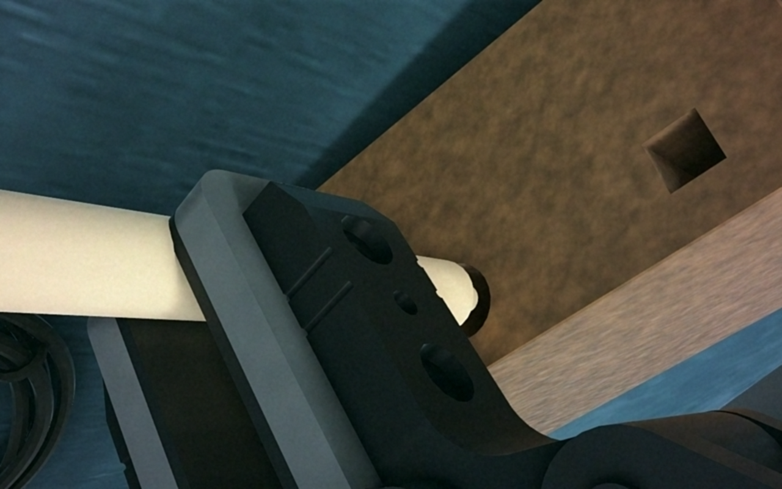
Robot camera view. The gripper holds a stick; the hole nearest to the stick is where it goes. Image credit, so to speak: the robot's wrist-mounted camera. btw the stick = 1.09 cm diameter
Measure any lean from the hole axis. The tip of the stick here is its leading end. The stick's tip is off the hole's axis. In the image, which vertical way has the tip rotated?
Up
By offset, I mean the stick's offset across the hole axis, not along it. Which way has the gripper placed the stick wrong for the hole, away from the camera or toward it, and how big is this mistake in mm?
Toward the camera, 2.9 mm.
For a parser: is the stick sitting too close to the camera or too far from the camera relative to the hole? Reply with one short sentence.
It is too close to the camera.
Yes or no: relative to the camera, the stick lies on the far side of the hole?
No
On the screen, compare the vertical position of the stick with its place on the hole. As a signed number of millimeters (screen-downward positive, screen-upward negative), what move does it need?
+0.8 mm
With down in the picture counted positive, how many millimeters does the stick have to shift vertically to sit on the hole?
0.8 mm
